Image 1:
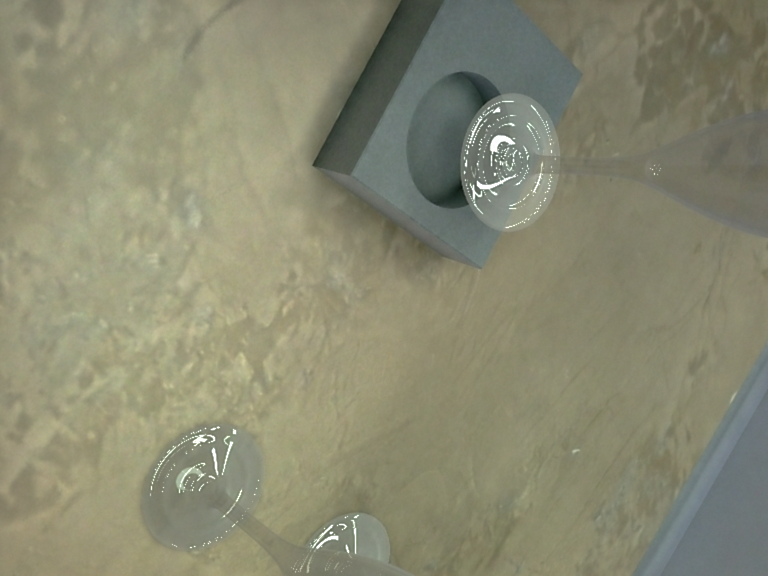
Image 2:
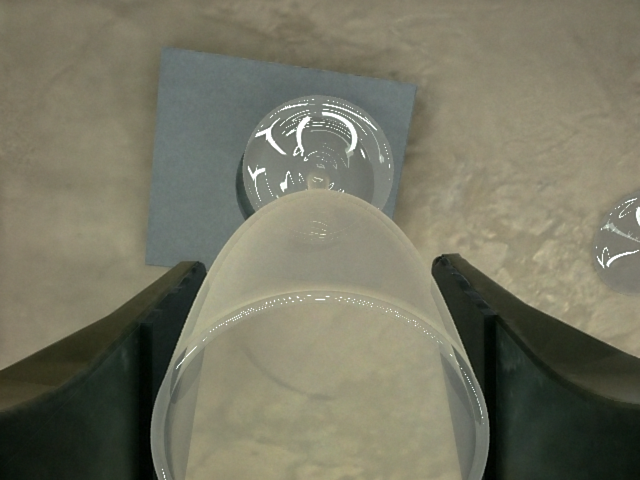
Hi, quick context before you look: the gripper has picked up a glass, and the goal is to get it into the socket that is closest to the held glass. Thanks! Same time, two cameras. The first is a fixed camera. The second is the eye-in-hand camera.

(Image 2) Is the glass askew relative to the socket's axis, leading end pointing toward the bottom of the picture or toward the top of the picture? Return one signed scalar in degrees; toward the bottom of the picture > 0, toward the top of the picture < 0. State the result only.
-1
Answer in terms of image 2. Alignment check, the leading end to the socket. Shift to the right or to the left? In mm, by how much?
Left, 3.3 mm
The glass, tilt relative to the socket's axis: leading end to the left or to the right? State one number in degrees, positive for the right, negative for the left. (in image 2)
7
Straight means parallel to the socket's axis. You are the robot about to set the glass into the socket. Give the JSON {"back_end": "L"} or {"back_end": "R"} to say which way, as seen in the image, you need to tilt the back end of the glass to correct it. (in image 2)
{"back_end": "R"}
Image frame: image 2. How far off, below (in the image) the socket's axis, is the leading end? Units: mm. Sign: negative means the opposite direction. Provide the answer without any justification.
-12.8
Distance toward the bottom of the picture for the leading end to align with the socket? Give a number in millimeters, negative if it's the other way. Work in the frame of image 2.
12.8
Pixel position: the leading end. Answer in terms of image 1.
(509, 163)
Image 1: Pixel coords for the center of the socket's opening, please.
(460, 141)
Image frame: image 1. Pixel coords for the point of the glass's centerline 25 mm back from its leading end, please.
(545, 164)
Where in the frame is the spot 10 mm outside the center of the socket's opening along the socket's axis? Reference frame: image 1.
(472, 143)
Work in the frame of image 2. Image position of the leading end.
(318, 171)
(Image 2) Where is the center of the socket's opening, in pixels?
(305, 186)
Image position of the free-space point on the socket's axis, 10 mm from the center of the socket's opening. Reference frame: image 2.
(307, 190)
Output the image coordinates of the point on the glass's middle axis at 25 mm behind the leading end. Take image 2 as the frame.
(318, 183)
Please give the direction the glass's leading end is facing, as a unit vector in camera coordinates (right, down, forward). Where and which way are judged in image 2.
[0.00, -0.31, 0.95]
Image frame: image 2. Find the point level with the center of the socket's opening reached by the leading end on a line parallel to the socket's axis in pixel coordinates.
(311, 161)
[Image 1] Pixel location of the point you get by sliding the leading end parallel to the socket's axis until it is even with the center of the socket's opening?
(473, 155)
